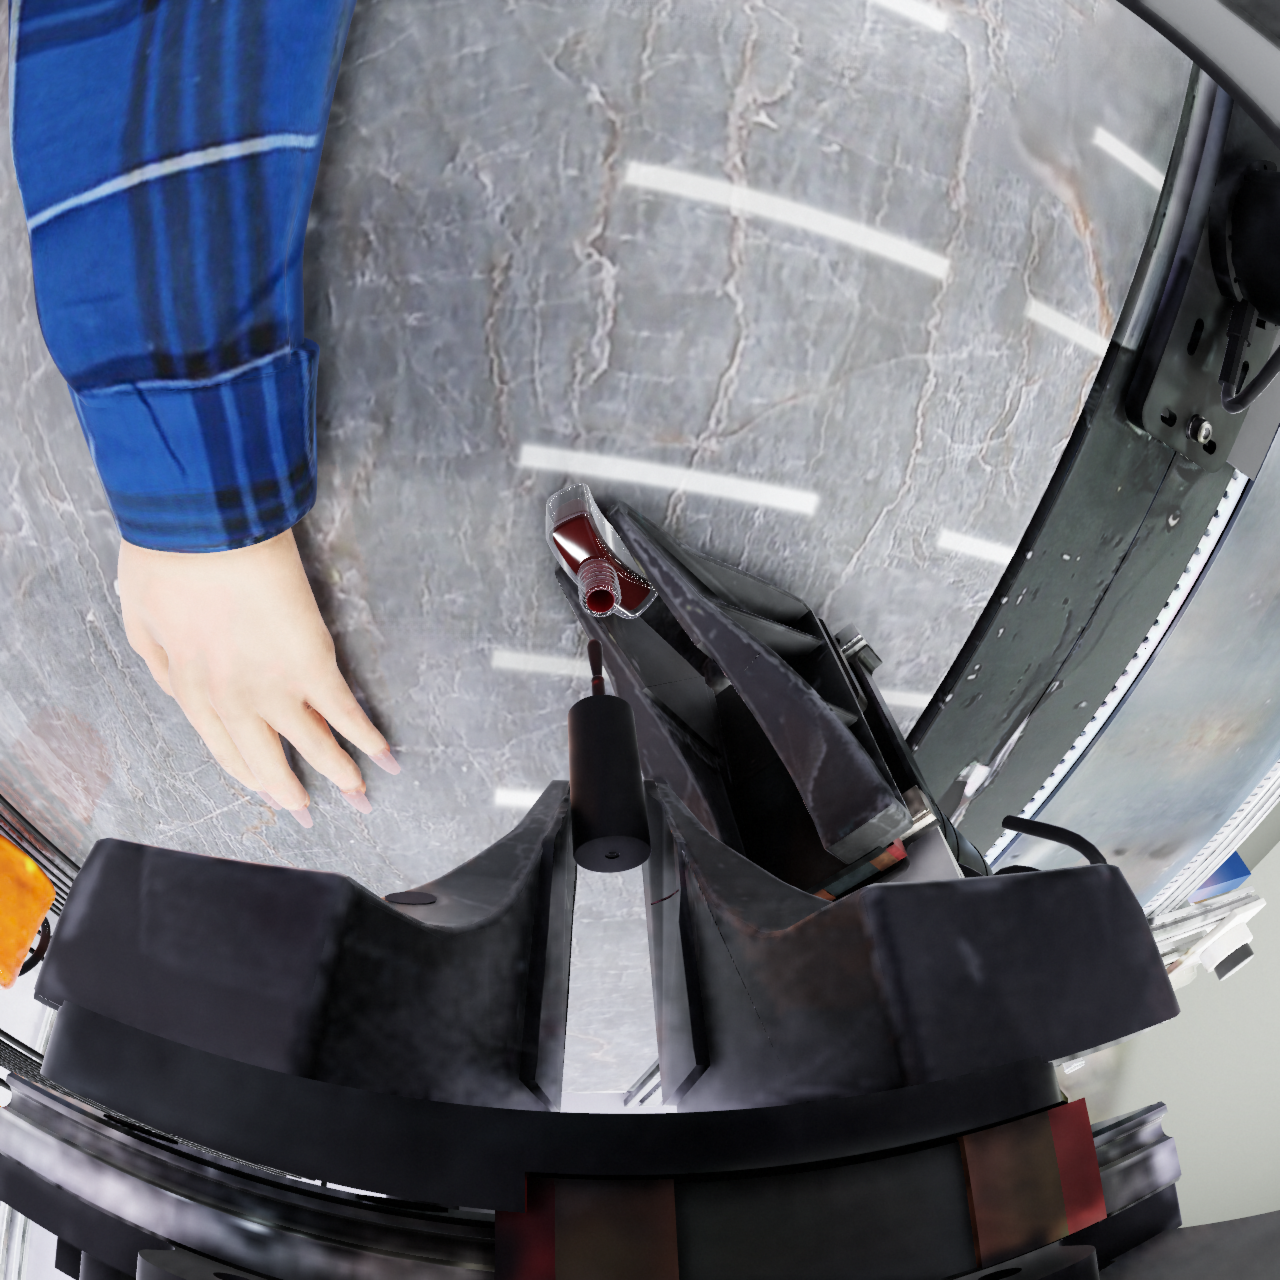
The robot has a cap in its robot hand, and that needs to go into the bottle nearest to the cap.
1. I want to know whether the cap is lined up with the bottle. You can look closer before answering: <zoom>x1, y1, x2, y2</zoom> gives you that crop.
<zoom>480, 580, 660, 760</zoom>
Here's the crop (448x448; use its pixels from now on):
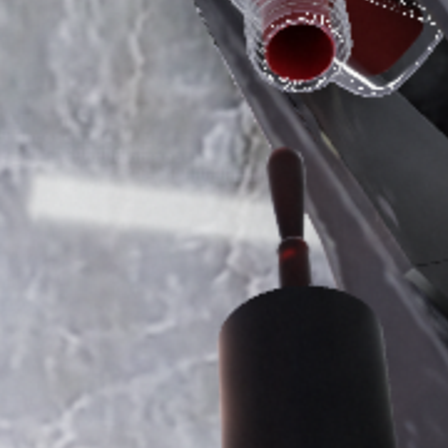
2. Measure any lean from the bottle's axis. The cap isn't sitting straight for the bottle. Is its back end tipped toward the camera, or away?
Away
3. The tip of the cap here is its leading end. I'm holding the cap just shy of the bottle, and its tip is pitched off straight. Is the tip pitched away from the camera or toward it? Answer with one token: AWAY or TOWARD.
TOWARD
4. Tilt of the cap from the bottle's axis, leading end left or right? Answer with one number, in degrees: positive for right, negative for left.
0
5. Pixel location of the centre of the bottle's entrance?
[300, 52]
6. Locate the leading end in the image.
[284, 157]
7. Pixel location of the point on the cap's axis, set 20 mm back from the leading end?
[295, 301]
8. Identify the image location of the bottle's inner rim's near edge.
[298, 24]
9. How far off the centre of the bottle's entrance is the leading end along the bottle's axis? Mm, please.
19.5 mm
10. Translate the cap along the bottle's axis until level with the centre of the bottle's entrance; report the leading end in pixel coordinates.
[278, 54]
